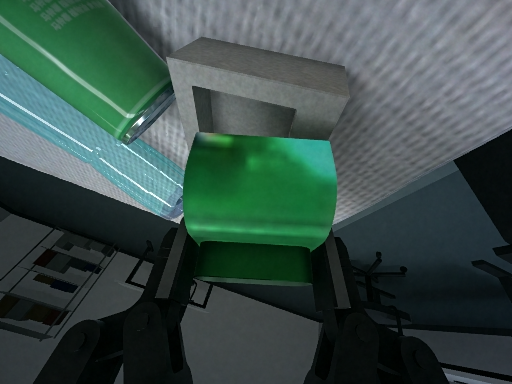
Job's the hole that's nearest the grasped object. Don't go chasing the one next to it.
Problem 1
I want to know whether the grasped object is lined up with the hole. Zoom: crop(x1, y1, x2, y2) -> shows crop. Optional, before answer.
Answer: crop(110, 0, 410, 300)
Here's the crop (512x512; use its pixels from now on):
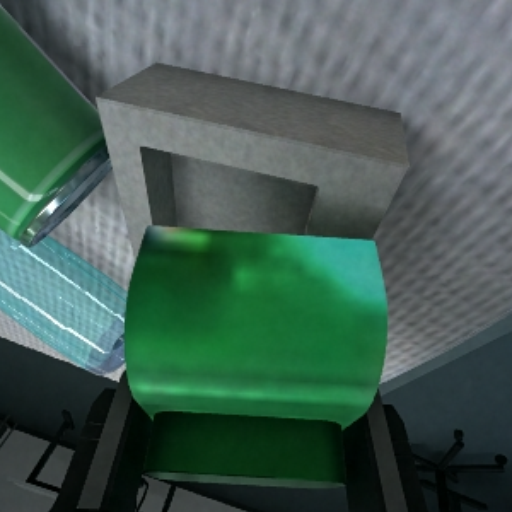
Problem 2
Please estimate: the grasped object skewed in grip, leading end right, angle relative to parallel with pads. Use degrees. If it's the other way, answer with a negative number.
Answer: +0.1
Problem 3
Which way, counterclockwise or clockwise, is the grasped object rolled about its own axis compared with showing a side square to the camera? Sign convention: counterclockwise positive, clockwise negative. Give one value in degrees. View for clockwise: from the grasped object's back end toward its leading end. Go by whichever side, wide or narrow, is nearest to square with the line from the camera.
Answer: -1.6
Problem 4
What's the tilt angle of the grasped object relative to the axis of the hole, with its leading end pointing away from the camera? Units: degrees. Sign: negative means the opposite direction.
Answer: -4.2
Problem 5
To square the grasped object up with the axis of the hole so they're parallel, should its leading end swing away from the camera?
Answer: yes
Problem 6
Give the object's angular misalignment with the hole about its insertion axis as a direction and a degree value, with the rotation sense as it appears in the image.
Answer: anticlockwise 2.5 deg
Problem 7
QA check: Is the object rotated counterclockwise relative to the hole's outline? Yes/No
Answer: Yes
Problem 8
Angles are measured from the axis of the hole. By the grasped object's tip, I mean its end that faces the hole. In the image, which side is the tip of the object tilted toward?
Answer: Left
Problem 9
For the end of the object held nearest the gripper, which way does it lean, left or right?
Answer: right
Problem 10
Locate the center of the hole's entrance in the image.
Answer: [223, 242]
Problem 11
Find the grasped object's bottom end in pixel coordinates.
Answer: [254, 300]
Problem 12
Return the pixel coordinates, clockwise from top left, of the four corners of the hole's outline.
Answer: [139, 145], [319, 186], [283, 310], [161, 279]
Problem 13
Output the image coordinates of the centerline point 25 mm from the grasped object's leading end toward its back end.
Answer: [251, 365]
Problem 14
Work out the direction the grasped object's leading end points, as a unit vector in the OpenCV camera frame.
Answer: [0.05, -0.86, 0.51]
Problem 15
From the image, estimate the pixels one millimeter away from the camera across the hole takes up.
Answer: 1.9
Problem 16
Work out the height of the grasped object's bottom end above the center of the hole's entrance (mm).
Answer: 28.6 mm
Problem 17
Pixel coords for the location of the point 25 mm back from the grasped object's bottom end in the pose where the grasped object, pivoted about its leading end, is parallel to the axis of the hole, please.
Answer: [235, 358]
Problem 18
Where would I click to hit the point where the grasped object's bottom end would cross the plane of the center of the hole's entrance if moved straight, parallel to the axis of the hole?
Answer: [270, 251]
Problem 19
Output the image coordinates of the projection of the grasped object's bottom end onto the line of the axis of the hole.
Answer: [200, 289]
